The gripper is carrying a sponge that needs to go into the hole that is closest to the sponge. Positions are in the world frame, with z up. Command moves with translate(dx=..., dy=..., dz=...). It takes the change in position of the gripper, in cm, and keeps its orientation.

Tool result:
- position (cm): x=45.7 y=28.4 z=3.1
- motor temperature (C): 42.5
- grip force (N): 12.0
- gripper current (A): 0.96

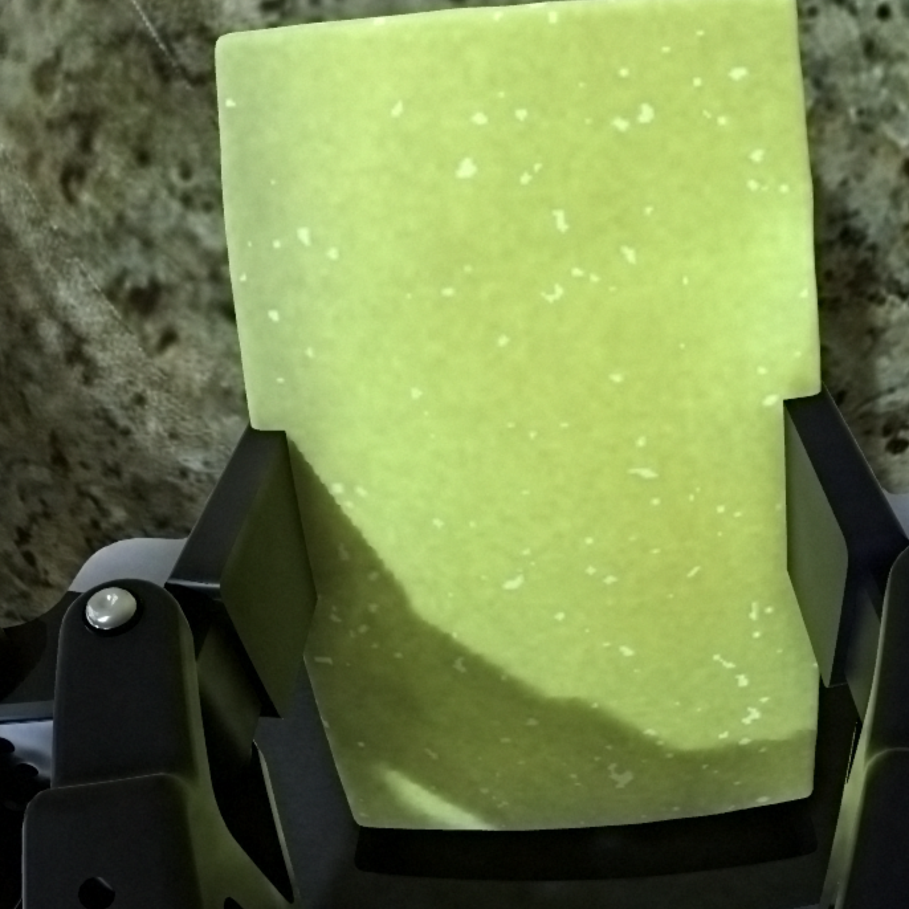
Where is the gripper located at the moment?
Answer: x=45.7 y=28.4 z=3.1

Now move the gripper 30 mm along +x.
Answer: translate(dx=3.0, dy=0.0, dz=0.0)
